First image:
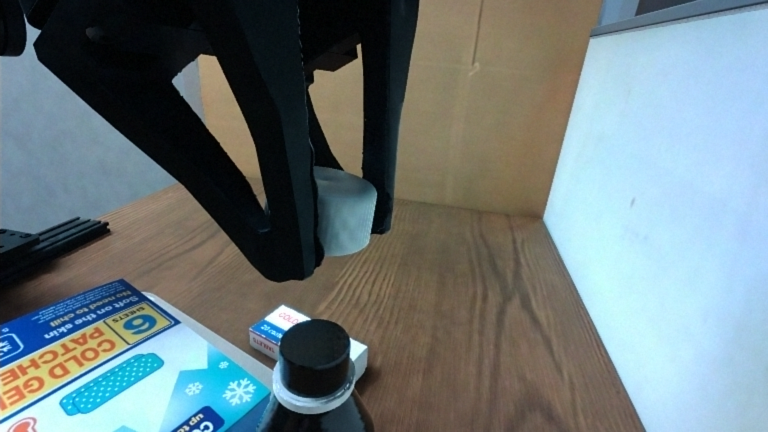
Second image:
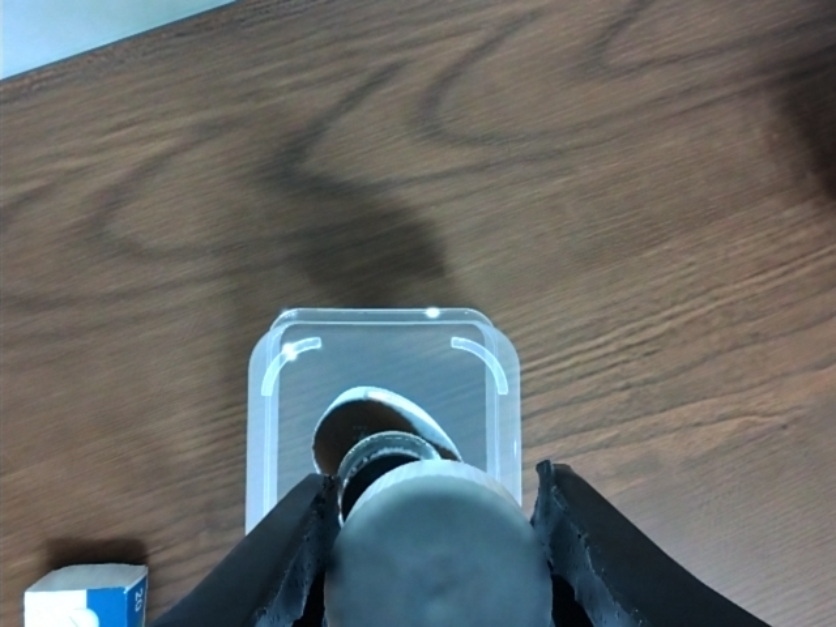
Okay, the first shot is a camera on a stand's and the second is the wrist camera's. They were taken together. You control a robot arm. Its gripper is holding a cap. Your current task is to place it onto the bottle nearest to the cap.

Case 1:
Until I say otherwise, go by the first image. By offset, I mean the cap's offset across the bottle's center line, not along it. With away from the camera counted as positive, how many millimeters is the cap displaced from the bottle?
-7 mm

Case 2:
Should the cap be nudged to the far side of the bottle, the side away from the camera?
Yes

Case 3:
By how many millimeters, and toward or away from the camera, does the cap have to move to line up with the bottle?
7 mm away from the camera.

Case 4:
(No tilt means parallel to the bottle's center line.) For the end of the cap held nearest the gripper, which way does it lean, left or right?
right

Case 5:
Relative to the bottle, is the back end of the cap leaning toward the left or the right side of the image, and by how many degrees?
Toward the right side, 6 degrees

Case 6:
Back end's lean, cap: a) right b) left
a
